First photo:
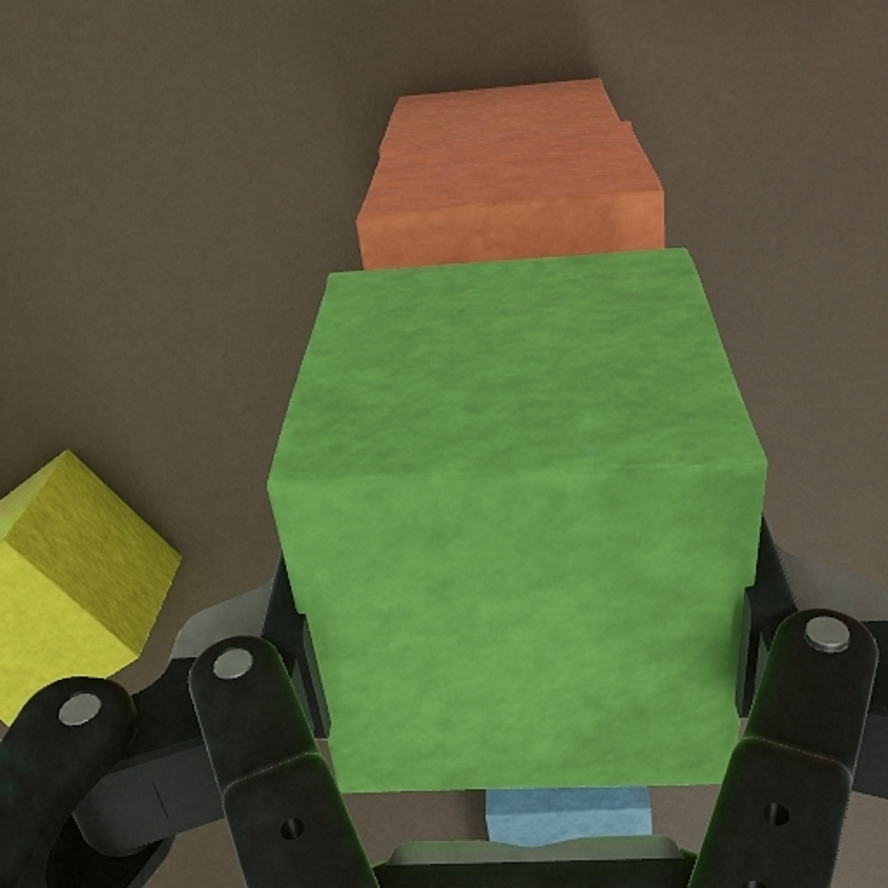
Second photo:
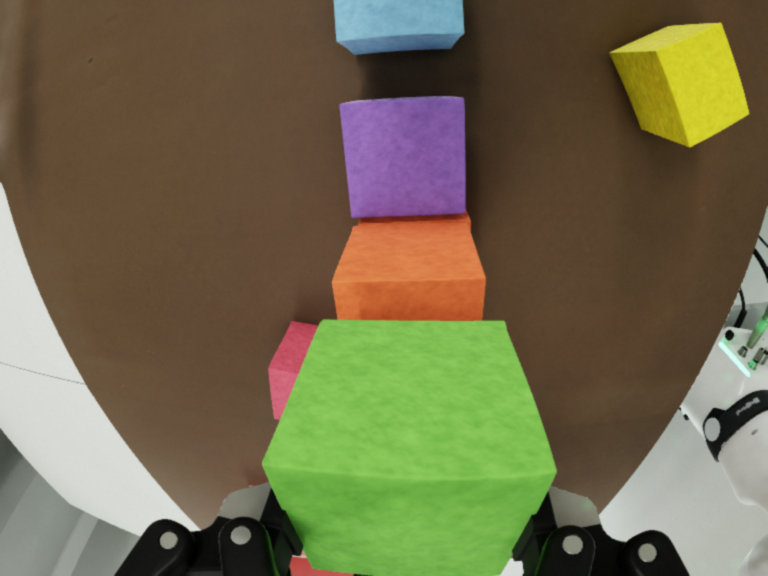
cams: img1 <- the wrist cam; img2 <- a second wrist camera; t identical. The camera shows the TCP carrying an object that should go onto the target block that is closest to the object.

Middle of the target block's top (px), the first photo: (518, 344)
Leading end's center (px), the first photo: (514, 408)
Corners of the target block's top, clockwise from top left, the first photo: (352, 215), (666, 185), (667, 458), (394, 477)
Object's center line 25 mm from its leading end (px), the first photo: (518, 490)
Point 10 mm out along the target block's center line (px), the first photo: (519, 364)
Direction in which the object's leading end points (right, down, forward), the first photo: [0.03, -0.58, 0.82]
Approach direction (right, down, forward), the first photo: [0.05, -0.50, 0.86]
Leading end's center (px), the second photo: (412, 390)
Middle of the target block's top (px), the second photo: (410, 342)
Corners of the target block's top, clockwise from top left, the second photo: (330, 281), (487, 277), (475, 389), (348, 391)
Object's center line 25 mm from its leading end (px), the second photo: (411, 440)
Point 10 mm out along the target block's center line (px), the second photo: (410, 357)
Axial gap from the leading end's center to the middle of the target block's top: 29.1 mm
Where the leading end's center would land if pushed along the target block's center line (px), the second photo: (413, 342)
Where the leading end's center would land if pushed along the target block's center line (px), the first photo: (513, 344)
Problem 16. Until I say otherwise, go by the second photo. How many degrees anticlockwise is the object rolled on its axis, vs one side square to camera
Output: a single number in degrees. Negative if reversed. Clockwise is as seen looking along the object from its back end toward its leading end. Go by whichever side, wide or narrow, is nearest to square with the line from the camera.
1
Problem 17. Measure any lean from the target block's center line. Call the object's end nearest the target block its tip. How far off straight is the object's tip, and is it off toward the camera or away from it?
5°, away from the camera
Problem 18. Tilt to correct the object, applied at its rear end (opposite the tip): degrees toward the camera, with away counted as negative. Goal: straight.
-5°
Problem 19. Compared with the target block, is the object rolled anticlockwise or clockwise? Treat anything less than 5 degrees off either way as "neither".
neither
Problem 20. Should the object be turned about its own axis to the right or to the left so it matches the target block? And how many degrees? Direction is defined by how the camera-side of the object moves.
Left, 1 degree
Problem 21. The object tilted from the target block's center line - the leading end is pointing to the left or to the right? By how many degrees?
Right, 1 degree
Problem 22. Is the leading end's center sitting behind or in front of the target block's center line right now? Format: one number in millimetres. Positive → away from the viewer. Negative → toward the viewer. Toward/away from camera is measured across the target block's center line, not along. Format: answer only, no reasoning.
0.1
